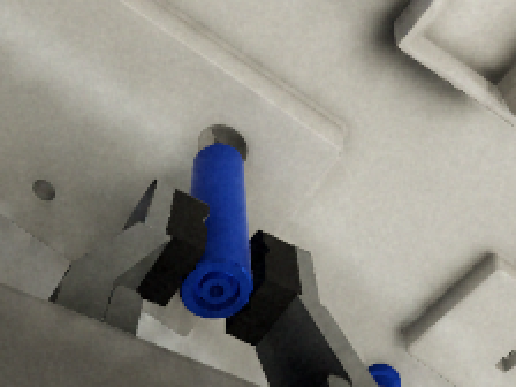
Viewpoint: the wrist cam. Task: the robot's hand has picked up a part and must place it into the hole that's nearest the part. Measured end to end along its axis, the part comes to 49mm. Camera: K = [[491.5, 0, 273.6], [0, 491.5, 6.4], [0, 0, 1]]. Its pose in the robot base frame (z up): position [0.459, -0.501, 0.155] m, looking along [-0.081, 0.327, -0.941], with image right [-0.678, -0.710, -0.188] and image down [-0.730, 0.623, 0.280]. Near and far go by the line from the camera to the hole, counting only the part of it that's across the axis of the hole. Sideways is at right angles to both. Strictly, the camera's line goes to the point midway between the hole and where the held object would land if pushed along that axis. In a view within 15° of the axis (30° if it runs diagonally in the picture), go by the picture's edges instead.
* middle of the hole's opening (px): (222, 148)
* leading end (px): (218, 165)
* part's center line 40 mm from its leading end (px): (216, 259)
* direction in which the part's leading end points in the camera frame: [-0.10, -0.25, 0.96]
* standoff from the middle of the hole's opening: 4.8 mm
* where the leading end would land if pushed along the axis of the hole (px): (222, 157)
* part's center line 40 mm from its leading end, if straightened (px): (168, 263)
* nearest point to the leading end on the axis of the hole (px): (217, 156)
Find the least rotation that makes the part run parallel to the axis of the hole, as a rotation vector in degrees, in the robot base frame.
[-13, 10, 0]
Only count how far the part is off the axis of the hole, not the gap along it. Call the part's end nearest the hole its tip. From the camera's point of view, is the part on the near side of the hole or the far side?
The far side.
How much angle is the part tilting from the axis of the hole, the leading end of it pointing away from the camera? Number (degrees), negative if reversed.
9.1
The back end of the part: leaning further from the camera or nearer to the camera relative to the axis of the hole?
nearer
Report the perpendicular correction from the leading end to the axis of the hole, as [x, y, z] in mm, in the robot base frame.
[2.4, -2.2, 0.0]
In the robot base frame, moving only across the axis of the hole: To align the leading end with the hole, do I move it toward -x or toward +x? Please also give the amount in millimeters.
+x, 2.4 mm
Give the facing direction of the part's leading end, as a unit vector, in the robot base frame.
[0.17, 0.23, -0.96]
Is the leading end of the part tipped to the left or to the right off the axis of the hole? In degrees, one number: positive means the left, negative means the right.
14.1
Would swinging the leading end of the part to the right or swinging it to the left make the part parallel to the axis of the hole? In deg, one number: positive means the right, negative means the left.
14.1
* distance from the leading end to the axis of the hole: 3.3 mm
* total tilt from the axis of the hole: 16.7°
